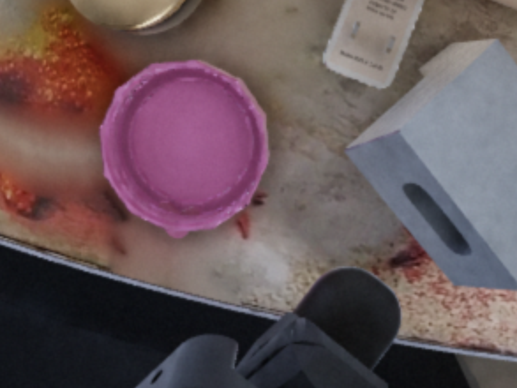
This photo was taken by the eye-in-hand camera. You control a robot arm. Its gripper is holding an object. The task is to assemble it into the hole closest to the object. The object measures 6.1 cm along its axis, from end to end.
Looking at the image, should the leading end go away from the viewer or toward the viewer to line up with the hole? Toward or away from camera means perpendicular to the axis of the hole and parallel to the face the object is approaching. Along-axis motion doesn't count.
away

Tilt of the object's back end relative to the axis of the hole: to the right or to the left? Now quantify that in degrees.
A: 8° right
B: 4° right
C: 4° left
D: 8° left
A

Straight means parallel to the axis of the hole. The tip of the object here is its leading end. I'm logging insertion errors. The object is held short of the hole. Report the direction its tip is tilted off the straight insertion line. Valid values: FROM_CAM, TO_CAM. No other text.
TO_CAM

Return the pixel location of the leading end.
(378, 280)

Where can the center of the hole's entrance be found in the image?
(437, 220)

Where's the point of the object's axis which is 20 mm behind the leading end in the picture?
(338, 334)

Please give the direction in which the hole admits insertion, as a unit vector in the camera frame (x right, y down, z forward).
[0.67, -0.59, 0.44]

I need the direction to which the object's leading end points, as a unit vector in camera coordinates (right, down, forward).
[0.58, -0.73, 0.37]

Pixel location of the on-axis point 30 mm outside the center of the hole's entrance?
(373, 285)

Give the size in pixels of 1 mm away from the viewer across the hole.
1.2

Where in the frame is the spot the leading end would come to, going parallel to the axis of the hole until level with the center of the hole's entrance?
(443, 213)
